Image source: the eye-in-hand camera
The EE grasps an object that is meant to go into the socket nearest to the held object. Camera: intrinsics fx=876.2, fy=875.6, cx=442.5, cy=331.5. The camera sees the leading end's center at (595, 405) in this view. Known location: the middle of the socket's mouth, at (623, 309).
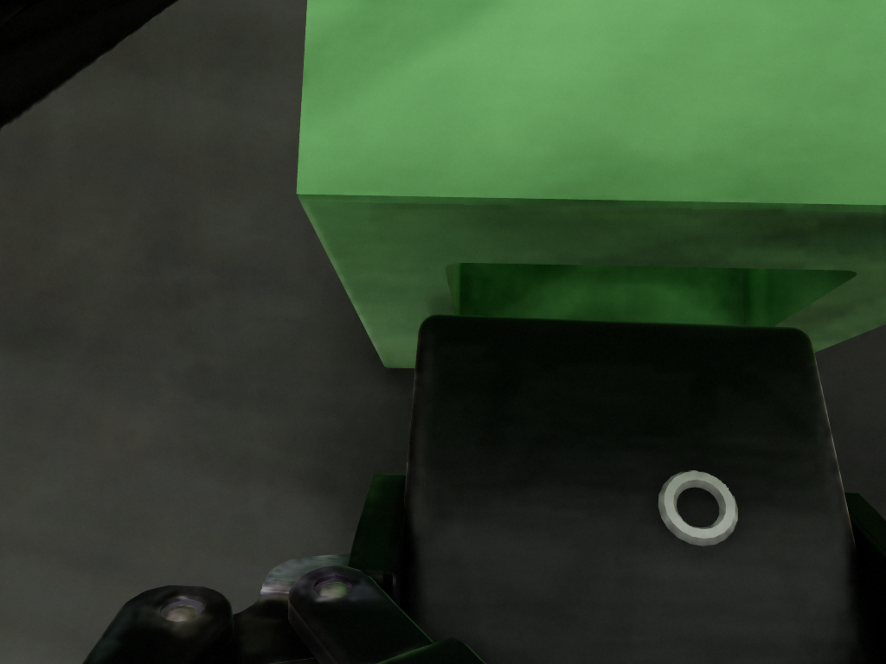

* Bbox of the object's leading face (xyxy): [425, 308, 822, 478]
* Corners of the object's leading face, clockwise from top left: (425, 308), (822, 322), (721, 478), (428, 466)
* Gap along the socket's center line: 20.8 mm
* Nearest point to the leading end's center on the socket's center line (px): (625, 403)
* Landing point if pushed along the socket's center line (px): (594, 313)
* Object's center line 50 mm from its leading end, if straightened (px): (597, 642)
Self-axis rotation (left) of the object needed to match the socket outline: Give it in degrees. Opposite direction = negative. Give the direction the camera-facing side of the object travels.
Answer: 0
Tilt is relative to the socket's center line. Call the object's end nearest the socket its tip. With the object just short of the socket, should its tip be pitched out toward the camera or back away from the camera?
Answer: Out toward the camera
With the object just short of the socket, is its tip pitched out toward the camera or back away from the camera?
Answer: Back away from the camera
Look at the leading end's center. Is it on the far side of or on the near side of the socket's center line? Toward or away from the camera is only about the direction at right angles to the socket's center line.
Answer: Far side
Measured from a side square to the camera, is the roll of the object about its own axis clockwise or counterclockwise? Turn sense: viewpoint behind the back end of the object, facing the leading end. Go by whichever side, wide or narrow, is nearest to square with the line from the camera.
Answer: Clockwise
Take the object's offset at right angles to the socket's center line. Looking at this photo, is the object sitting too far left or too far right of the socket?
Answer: It's sitting too far left.
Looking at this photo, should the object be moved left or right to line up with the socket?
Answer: It should be moved right.
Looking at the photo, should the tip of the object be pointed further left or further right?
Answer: It should be pointed further right.
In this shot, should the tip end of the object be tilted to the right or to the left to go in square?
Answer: It should be tilted to the right.
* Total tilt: 23°
